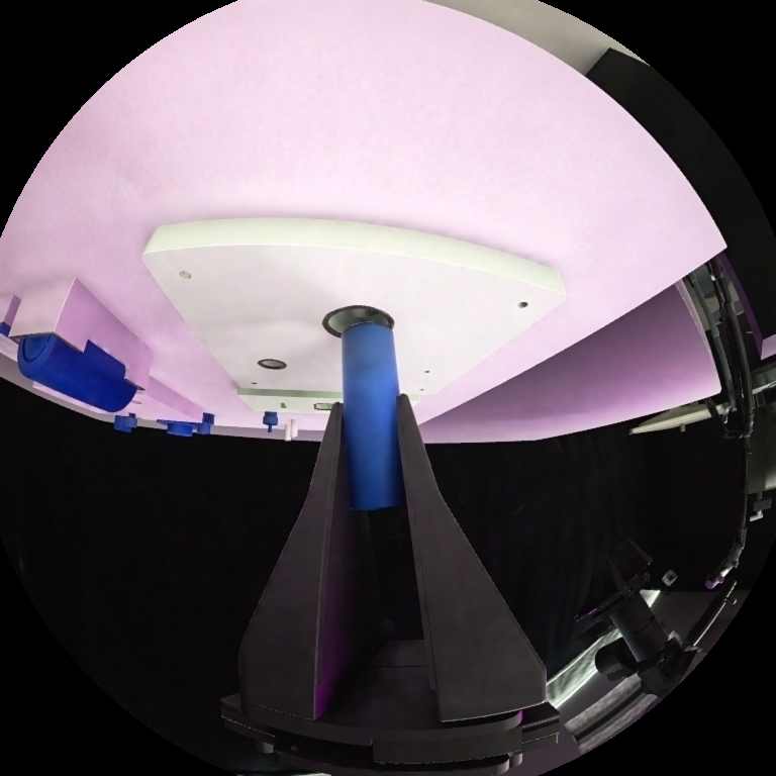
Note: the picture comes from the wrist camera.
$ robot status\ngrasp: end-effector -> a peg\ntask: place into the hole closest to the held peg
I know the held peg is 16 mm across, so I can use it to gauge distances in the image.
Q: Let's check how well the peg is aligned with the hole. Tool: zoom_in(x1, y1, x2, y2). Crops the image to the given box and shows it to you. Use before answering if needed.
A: zoom_in(180, 240, 470, 530)
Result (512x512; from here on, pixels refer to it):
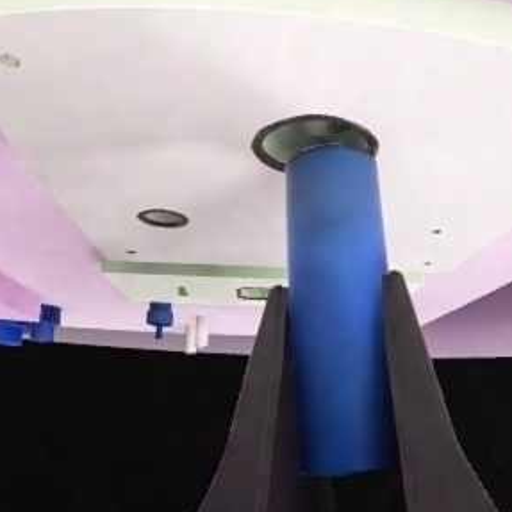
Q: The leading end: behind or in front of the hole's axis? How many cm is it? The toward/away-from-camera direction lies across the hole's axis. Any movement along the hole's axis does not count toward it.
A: Behind, 0.2 cm
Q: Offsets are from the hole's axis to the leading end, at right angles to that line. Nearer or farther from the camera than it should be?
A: farther
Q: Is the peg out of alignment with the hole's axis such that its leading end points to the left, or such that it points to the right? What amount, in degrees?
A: Left, 3°
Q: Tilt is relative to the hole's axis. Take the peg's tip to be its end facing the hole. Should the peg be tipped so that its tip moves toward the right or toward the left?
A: Its tip should move toward the right.
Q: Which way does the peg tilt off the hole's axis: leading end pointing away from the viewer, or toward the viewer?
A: Away
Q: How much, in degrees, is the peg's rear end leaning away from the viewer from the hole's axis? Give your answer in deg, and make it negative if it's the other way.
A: -4
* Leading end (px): (331, 167)
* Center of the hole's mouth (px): (314, 148)
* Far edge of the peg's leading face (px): (330, 188)
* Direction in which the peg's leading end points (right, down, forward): [-0.09, -0.94, 0.34]
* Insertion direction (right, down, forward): [-0.03, -0.96, 0.28]
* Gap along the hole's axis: 0.3 cm
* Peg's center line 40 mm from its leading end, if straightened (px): (333, 406)
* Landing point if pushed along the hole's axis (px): (331, 153)
